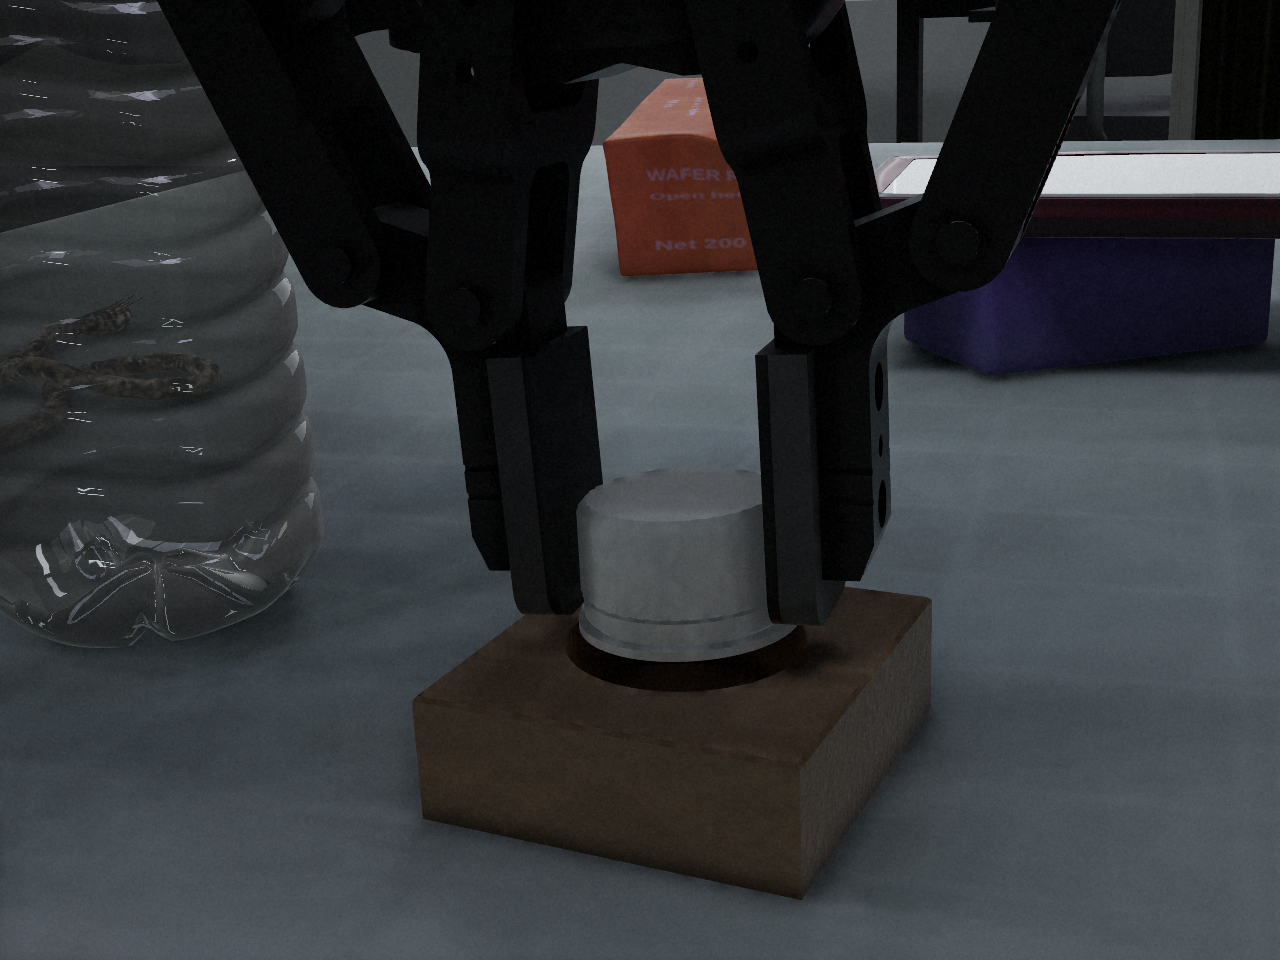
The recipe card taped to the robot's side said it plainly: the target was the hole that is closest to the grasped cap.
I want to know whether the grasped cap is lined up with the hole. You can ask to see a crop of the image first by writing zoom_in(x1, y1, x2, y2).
zoom_in(450, 420, 880, 850)
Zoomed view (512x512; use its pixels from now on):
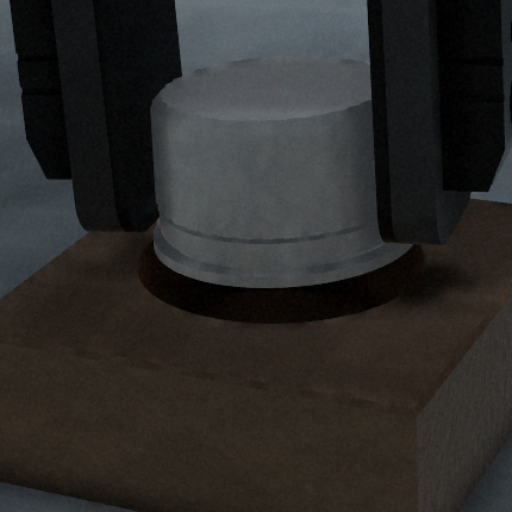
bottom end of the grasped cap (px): (284, 235)
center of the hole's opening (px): (280, 260)
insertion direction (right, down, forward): [0.04, 0.95, 0.31]
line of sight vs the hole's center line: 66°
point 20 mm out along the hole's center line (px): (274, 101)
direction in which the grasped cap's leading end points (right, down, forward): [0.08, 0.96, 0.28]
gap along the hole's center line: 2.5 mm
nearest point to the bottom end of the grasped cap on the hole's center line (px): (279, 240)
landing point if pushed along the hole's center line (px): (285, 255)
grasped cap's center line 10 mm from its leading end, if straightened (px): (282, 156)
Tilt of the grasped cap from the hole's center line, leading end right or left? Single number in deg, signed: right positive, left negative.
2
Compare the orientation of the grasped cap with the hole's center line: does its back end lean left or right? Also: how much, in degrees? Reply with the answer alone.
2° left
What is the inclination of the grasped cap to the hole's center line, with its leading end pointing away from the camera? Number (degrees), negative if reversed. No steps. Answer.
-1
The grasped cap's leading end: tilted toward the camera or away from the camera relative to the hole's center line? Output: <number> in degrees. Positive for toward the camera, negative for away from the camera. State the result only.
1
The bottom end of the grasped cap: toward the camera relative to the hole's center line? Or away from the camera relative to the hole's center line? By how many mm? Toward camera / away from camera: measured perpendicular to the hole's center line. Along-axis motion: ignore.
1.5 mm away
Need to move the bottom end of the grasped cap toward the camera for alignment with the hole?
yes
